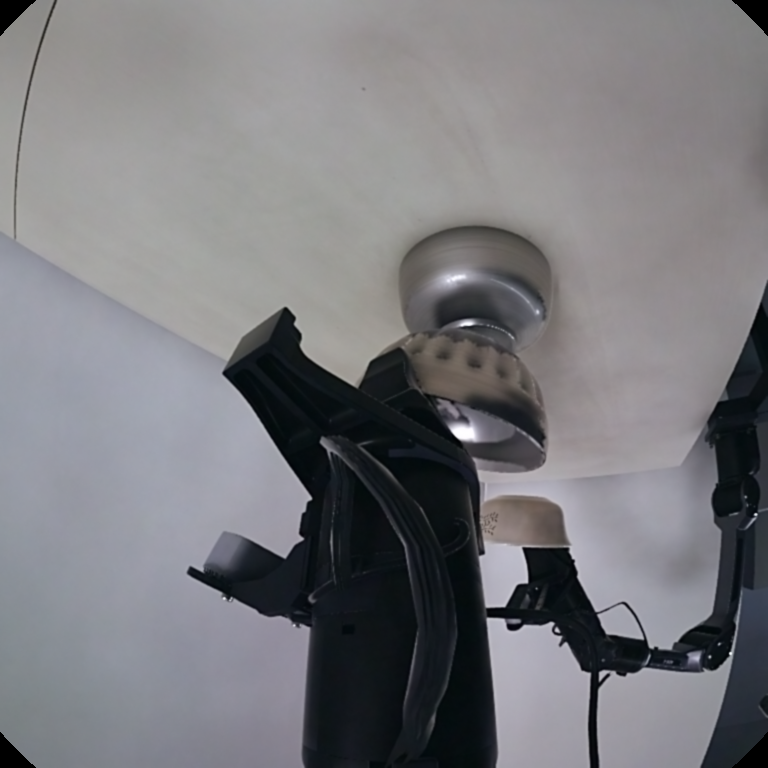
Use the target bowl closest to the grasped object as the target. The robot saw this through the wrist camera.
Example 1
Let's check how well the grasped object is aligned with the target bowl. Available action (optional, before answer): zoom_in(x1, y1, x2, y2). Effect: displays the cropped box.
zoom_in(320, 250, 560, 490)
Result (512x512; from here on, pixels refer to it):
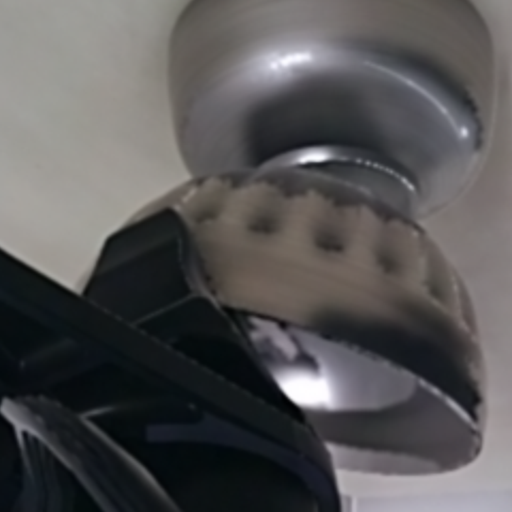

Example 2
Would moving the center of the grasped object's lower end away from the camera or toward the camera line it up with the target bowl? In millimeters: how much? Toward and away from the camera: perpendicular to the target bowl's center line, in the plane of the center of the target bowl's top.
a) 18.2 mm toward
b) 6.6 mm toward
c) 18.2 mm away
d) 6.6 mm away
c

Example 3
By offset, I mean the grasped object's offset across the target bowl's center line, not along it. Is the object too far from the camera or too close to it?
Too close to the camera, by 18.2 mm.

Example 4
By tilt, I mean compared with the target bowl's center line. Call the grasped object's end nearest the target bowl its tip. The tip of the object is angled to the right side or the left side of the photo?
It is angled to the right side.

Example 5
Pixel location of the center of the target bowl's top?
[333, 208]

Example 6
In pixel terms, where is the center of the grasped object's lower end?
[318, 224]

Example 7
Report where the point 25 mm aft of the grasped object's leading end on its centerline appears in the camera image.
[299, 287]

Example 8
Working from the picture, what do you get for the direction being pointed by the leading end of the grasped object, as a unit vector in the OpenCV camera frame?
[0.35, -0.87, 0.36]

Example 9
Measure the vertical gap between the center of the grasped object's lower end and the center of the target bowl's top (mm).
16.9

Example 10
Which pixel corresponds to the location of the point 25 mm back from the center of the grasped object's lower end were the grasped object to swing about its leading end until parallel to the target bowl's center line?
[317, 290]

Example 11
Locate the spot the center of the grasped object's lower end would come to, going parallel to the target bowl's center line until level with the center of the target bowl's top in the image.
[319, 182]
